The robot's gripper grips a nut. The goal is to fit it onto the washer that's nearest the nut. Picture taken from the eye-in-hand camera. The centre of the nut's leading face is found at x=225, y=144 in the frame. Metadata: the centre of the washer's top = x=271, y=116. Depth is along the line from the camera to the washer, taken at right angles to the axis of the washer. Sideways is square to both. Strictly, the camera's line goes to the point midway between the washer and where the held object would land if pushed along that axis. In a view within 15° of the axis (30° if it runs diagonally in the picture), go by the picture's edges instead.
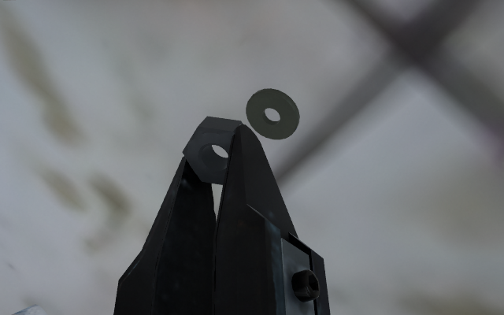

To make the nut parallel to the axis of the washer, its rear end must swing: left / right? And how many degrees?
2° left
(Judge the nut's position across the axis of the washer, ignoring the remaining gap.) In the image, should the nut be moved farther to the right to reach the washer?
Yes
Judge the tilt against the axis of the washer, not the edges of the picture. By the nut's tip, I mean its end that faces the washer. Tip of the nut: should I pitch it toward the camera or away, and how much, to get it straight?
Toward, 10°
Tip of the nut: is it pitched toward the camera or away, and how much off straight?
Away, 10°
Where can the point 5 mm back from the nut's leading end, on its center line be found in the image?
x=218, y=153
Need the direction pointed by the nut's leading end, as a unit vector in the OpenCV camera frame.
[0.28, -0.46, 0.85]
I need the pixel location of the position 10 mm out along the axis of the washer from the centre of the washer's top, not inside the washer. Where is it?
x=257, y=134
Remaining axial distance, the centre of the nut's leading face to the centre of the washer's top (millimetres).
22.0 mm
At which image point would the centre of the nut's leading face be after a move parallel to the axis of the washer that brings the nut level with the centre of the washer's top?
x=258, y=103
